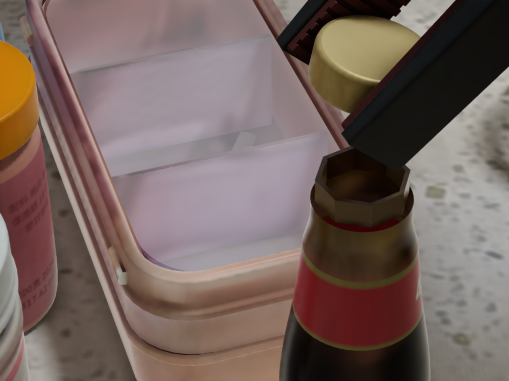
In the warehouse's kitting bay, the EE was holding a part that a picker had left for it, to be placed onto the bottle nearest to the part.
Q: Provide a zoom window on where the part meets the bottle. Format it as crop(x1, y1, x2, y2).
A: crop(269, 10, 509, 250)
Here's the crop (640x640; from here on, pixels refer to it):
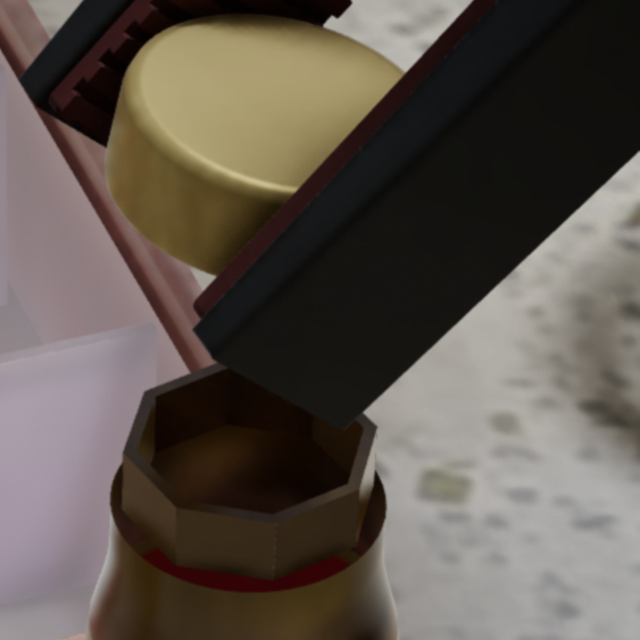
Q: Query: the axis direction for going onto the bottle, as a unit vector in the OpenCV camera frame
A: [0.01, 0.76, 0.65]
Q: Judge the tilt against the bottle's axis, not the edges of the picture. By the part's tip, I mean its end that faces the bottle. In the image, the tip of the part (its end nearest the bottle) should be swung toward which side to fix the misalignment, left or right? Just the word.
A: right
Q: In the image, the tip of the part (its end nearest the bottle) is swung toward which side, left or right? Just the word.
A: left
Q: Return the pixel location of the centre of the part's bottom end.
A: (261, 193)
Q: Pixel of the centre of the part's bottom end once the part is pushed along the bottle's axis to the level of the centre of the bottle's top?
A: (250, 441)
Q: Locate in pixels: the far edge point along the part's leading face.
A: (264, 102)
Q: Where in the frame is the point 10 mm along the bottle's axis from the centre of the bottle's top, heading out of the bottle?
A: (253, 368)
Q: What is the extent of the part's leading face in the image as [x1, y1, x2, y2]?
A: [102, 99, 418, 293]
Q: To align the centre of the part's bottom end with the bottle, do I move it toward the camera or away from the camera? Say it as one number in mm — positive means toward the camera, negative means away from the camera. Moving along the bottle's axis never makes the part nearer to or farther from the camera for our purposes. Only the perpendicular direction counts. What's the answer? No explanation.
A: 0
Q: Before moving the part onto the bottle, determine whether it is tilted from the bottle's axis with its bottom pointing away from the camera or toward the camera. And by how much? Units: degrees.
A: Toward, 1 degree
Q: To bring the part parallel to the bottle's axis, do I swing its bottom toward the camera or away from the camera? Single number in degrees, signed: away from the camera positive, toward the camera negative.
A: 1
